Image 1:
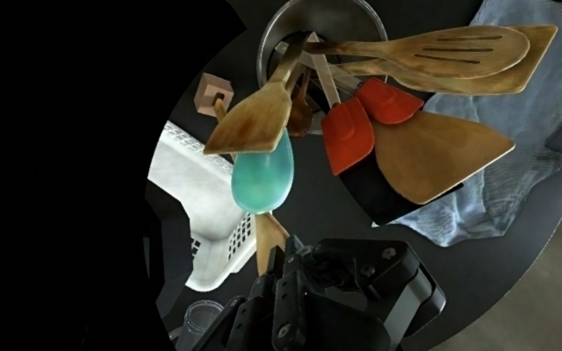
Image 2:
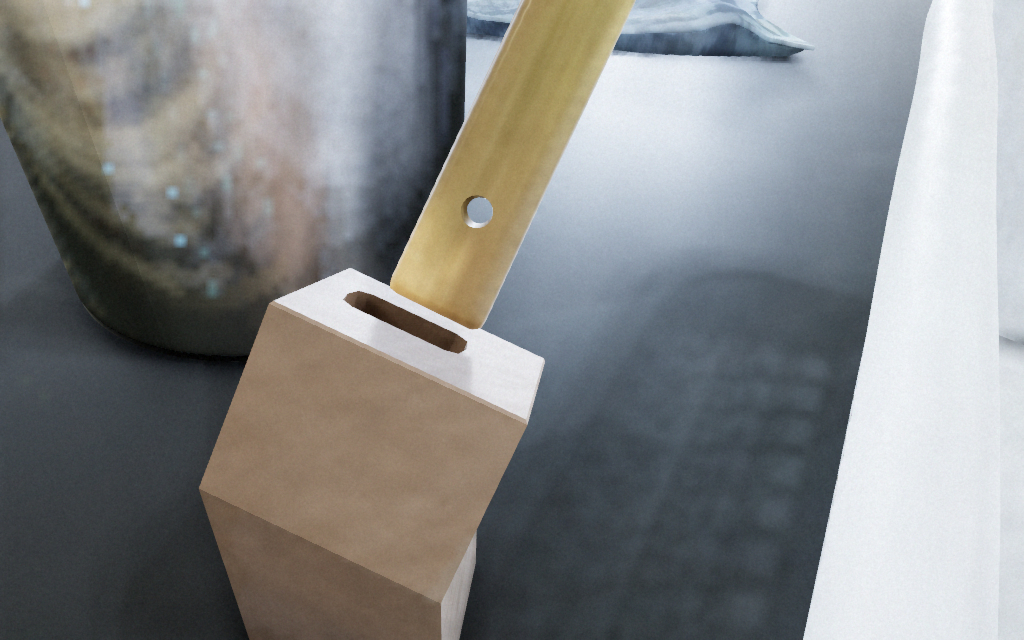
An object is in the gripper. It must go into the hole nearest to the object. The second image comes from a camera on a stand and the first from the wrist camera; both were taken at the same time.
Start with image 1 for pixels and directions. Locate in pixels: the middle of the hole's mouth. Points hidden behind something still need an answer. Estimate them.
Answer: [218, 100]
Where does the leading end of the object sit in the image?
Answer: [217, 103]
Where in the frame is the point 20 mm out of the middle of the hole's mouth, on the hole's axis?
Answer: [221, 107]
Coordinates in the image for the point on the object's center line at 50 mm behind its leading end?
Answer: [224, 124]
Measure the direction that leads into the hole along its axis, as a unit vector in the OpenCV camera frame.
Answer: [-0.36, -0.68, 0.64]
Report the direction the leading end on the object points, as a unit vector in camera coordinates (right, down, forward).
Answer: [-0.35, -0.70, 0.62]
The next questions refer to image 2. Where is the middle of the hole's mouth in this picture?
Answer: [407, 321]
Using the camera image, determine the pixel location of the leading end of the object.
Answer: [433, 310]
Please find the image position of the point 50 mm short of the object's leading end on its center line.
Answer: [554, 49]
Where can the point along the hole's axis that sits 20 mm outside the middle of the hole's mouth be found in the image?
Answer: [449, 222]
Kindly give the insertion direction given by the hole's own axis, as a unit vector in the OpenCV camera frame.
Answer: [-0.41, 0.88, 0.23]
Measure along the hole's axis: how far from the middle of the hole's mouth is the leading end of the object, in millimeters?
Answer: 4.2 mm
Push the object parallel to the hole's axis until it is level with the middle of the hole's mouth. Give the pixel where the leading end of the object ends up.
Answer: [424, 330]
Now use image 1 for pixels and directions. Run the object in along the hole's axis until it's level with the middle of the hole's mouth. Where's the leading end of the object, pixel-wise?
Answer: [216, 102]
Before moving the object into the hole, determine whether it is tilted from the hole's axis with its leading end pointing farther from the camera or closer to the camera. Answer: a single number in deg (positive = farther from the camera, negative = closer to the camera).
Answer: -1
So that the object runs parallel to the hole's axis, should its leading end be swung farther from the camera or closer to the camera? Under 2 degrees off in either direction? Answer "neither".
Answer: neither
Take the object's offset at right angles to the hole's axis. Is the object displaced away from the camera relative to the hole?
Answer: Yes
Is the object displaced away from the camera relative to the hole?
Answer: Yes
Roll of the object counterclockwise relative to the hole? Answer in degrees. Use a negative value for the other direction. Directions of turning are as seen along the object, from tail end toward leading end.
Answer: 1
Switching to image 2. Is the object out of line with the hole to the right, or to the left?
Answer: right
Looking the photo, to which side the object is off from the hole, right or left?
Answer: Right
